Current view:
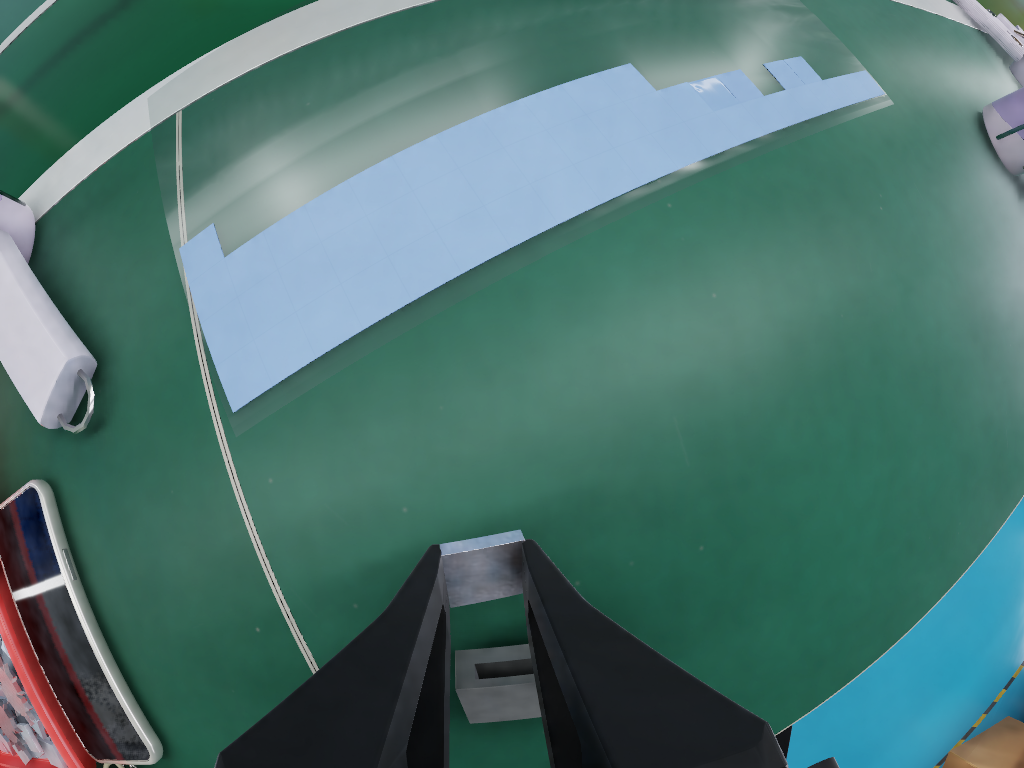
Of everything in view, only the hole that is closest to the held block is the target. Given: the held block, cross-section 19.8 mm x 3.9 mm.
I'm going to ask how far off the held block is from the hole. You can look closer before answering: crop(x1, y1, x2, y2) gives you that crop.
crop(390, 490, 620, 720)
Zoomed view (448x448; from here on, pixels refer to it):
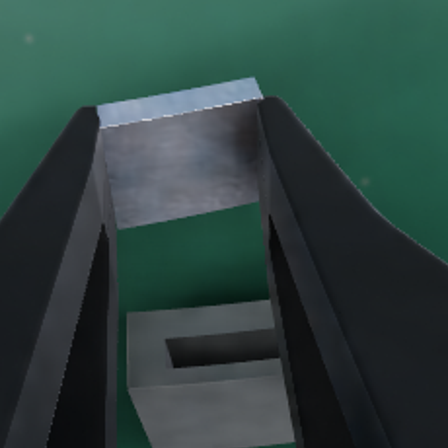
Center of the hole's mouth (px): (234, 347)
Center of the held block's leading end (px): (188, 205)
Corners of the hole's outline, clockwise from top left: (164, 338), (302, 324), (307, 354), (165, 369)
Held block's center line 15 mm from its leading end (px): (181, 129)
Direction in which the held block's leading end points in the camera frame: [0.02, 0.91, 0.42]
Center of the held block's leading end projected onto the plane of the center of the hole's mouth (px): (211, 319)
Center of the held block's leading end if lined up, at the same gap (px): (215, 236)
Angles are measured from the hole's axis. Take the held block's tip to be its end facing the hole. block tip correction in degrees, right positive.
4
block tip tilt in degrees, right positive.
-4
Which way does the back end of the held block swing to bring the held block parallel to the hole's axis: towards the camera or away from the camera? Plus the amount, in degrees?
Towards, 1°
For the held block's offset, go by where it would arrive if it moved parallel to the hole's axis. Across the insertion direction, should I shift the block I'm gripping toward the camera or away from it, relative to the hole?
I should shift it toward the camera.
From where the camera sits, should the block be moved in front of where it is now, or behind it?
in front
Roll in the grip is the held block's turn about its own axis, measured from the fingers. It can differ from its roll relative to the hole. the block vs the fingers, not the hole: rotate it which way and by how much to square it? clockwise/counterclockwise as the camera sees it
clockwise, 10°
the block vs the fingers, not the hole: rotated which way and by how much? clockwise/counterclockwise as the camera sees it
counterclockwise, 10°
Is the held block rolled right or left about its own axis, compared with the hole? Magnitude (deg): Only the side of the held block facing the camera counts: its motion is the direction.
Right, 11°
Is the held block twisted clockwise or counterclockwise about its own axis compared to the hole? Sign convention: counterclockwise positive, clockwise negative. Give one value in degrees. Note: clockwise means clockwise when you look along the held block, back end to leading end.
11
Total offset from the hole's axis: 0.7 cm
